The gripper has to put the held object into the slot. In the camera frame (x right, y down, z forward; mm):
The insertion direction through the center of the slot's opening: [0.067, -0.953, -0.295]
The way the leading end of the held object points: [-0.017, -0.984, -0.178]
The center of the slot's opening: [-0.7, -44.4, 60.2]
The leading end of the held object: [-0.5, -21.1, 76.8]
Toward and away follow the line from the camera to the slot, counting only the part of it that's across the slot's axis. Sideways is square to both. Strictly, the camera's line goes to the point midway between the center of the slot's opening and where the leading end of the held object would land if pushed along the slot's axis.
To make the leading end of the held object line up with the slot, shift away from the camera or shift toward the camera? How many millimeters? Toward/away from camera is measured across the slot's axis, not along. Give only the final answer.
9.0 mm toward

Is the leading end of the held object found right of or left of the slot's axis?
right

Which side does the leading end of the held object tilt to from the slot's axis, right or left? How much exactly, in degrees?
5 degrees left

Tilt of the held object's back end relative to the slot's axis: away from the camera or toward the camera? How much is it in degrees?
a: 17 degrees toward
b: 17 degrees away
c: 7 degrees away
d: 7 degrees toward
d
